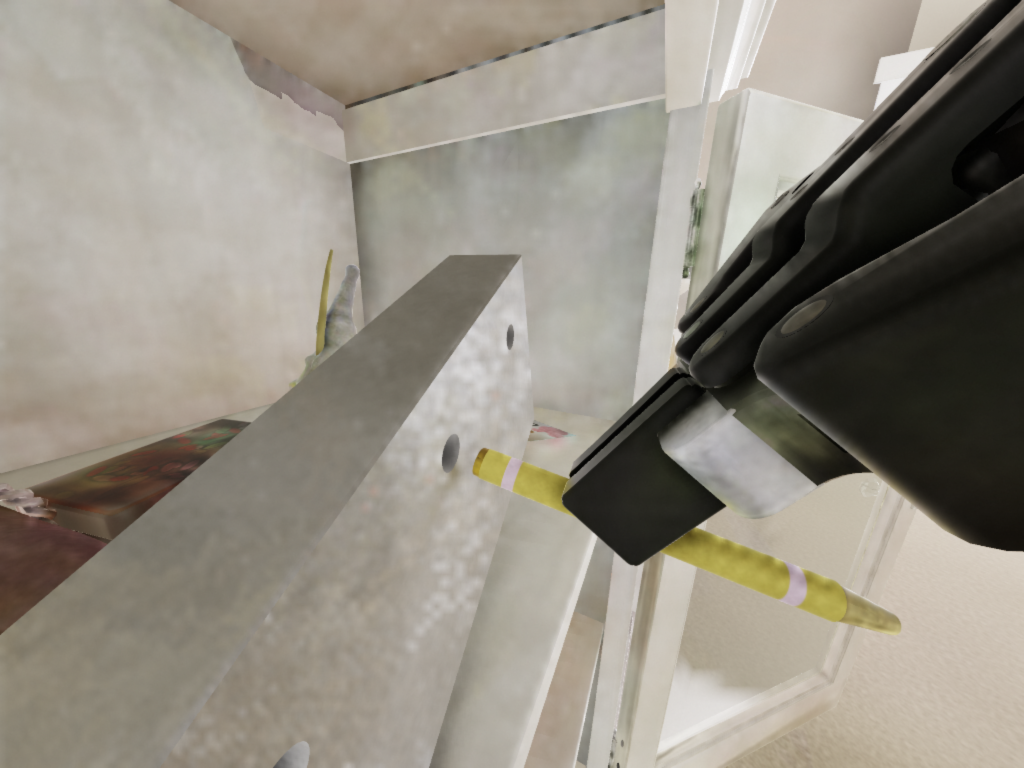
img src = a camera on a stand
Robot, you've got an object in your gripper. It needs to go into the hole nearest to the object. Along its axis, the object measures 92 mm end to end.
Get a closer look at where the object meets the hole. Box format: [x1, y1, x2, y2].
[400, 370, 580, 550]
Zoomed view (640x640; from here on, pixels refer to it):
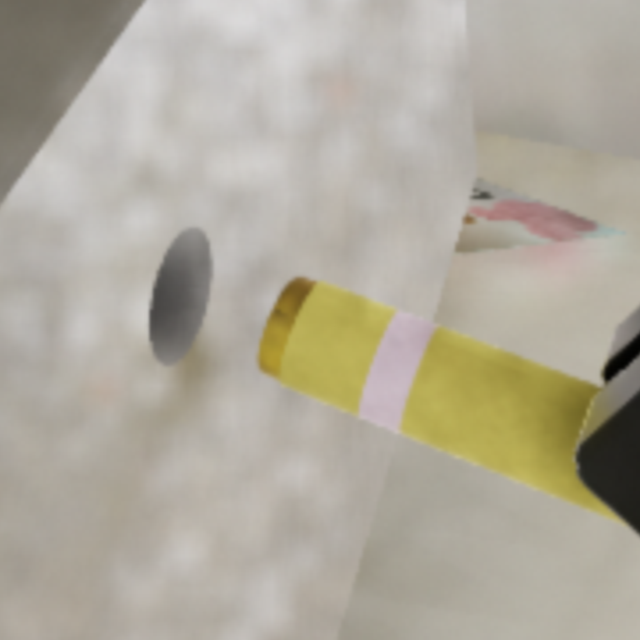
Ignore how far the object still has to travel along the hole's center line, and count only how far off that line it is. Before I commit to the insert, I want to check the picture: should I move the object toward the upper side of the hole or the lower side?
Move it toward the upper side in the picture.
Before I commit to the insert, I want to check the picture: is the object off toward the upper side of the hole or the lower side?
It's off toward the lower side in the picture.
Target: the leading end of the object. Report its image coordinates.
[277, 322]
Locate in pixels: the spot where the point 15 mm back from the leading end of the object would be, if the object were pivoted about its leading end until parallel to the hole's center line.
[477, 356]
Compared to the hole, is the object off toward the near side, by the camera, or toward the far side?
Toward the far side, 8 mm.
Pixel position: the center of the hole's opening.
[182, 295]
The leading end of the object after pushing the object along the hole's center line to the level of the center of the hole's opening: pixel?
[221, 313]
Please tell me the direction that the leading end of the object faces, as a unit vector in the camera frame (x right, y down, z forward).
[-0.93, -0.31, 0.22]
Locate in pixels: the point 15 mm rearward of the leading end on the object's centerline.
[469, 398]
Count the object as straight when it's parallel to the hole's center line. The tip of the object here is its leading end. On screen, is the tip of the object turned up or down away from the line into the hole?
up
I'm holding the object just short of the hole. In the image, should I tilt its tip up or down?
Down
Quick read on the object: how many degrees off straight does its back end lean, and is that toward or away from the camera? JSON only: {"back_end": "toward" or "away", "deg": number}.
{"back_end": "away", "deg": 6}
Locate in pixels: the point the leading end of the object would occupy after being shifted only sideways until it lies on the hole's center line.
[241, 305]
